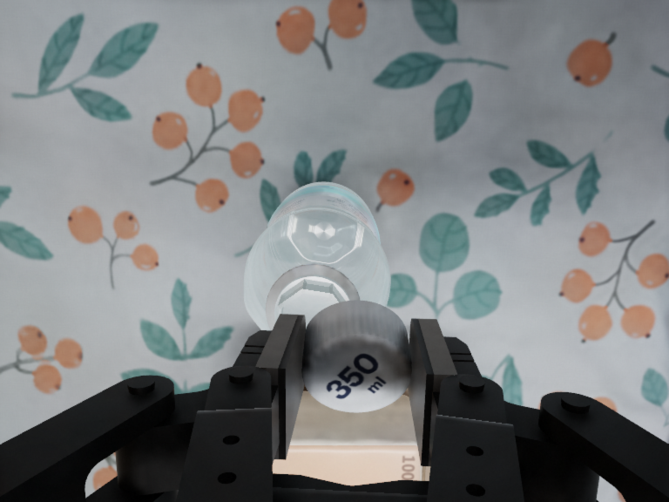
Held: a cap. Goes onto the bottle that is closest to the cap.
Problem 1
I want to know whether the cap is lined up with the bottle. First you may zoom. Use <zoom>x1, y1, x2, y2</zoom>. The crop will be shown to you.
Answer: <zoom>220, 200, 520, 500</zoom>
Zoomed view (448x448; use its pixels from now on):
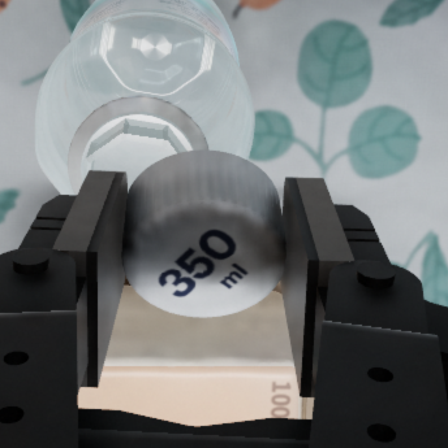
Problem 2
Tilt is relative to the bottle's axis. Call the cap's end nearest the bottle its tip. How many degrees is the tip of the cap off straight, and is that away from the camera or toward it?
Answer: 21.4°, toward the camera
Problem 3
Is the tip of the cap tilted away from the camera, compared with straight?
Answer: No
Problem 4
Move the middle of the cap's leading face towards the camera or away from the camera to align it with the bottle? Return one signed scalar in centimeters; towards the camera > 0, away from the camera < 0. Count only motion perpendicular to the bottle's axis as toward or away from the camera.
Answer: -0.17
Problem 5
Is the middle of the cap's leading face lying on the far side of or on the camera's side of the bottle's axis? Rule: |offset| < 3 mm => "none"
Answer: none
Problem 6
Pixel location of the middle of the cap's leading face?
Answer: (202, 209)
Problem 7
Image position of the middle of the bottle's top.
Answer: (136, 188)
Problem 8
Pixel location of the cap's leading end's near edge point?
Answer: (206, 149)
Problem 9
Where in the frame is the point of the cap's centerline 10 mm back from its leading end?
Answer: (203, 247)
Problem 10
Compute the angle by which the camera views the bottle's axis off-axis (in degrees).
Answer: 20.5
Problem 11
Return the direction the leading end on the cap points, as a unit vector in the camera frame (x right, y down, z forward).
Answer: [0.00, -0.56, 0.83]
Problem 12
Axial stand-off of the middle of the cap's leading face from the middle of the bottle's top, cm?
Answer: 1.50 cm
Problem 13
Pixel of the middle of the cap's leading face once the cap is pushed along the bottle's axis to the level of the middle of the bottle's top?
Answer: (200, 182)
